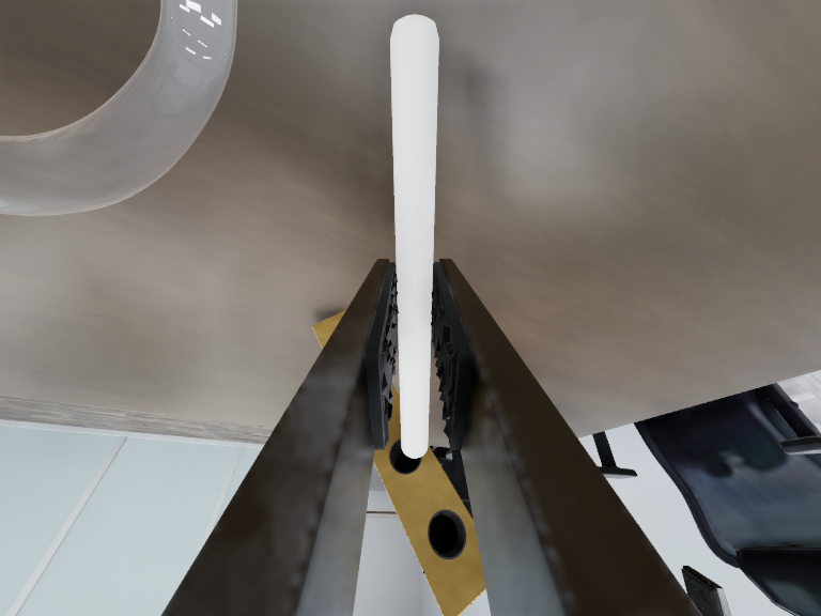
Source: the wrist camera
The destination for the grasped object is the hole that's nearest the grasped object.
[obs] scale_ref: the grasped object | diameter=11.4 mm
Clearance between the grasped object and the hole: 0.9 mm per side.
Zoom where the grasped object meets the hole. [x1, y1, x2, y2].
[350, 370, 490, 510]
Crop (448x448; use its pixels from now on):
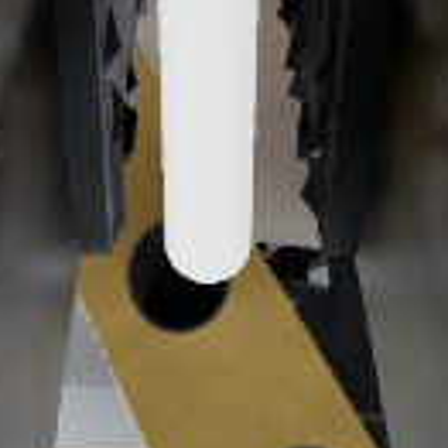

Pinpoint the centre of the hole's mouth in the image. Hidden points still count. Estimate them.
x=179, y=272

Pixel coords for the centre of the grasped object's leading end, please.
x=208, y=246

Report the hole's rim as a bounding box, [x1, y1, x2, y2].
[131, 220, 227, 328]

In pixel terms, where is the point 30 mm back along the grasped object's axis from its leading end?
x=208, y=77

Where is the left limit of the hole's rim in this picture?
x=131, y=273

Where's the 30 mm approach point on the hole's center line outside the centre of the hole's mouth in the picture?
x=167, y=213

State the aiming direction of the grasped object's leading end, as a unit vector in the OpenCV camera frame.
[0.01, 0.90, 0.43]

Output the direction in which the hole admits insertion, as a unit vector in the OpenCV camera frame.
[0.03, 0.64, 0.77]

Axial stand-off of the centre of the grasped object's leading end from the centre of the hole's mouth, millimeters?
Hard to tell from nearly end-on: about 0 to 10 mm. A look from the side would settle it.

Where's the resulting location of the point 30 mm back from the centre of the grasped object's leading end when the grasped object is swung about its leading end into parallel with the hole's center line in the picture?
x=203, y=179

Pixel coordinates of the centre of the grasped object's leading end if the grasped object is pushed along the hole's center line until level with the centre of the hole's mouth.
x=208, y=254

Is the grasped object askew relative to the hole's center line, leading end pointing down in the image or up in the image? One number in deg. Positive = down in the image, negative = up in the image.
25

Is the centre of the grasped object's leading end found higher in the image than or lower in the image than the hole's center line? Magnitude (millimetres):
higher, 2.2 mm

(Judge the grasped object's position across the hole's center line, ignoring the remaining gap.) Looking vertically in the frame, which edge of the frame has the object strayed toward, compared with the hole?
The top edge
